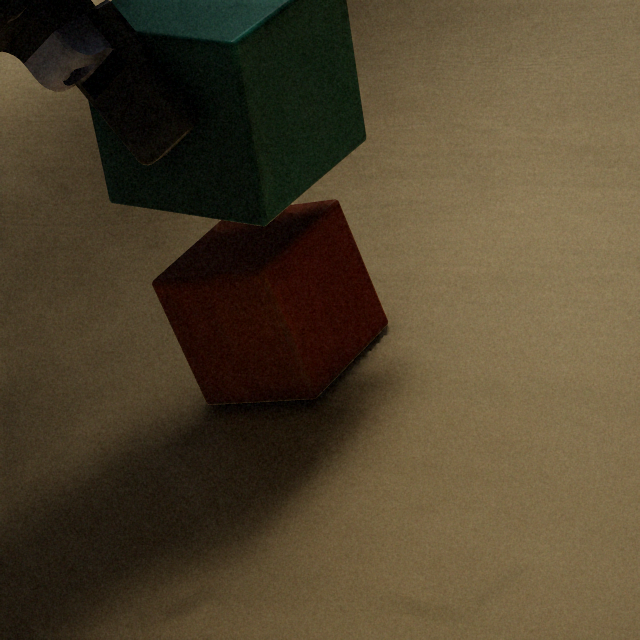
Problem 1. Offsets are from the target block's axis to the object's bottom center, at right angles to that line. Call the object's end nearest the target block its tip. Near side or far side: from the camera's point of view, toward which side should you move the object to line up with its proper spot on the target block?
Far side
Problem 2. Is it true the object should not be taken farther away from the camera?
No
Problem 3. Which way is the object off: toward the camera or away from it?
Toward the camera, 4.0 mm.
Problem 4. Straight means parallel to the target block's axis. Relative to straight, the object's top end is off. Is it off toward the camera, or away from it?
toward
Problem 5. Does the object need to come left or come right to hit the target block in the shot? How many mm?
Left, 6.0 mm
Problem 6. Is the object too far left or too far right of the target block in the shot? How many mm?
Right, 6.0 mm
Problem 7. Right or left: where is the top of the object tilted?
right
